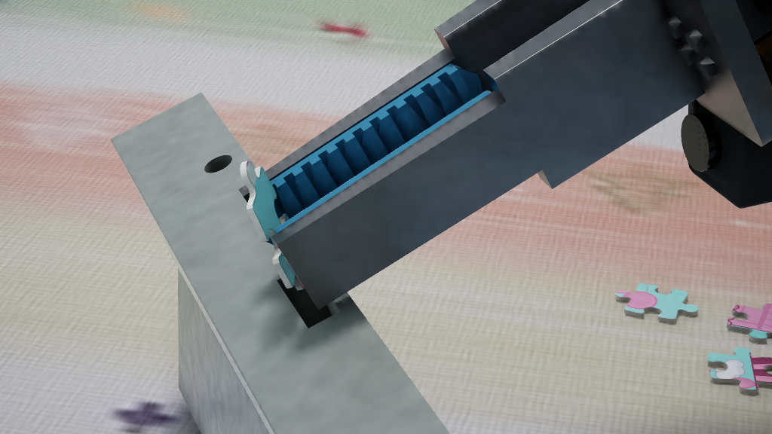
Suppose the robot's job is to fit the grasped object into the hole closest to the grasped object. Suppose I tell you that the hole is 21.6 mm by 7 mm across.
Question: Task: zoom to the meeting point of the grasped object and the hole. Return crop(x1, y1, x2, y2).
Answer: crop(190, 130, 460, 400)
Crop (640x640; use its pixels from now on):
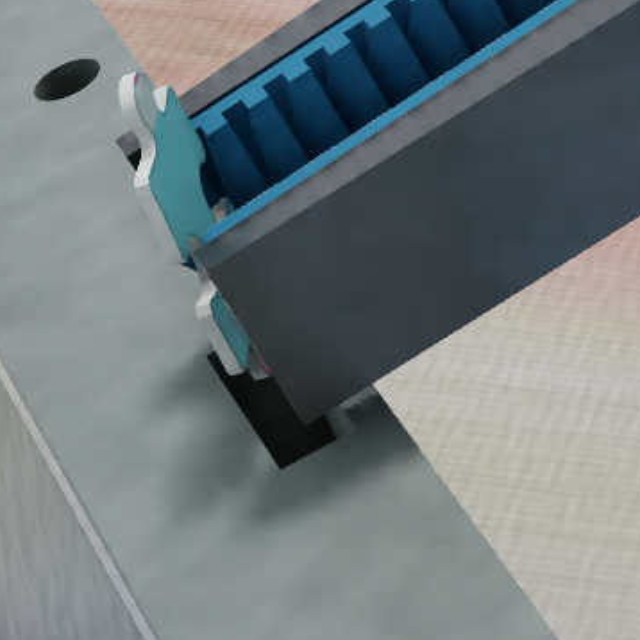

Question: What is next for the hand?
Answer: Twist the grasped object 24.2° counterclockwise, as seen from its back end. Then slide it straight in.

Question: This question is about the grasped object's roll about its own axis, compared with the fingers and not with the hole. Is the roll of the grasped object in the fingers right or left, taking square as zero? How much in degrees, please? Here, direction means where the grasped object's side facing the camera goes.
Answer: 24.4° left

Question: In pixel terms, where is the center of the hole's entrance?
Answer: [279, 391]

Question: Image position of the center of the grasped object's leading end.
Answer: [269, 369]

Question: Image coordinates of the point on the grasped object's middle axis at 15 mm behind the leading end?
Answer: [197, 225]

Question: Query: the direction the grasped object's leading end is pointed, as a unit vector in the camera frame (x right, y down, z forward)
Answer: [0.36, 0.79, 0.50]

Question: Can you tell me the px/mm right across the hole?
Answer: 12.2

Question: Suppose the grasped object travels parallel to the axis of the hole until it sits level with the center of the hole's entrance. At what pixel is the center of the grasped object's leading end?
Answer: [278, 388]

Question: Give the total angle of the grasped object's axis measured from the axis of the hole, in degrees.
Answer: 0.5
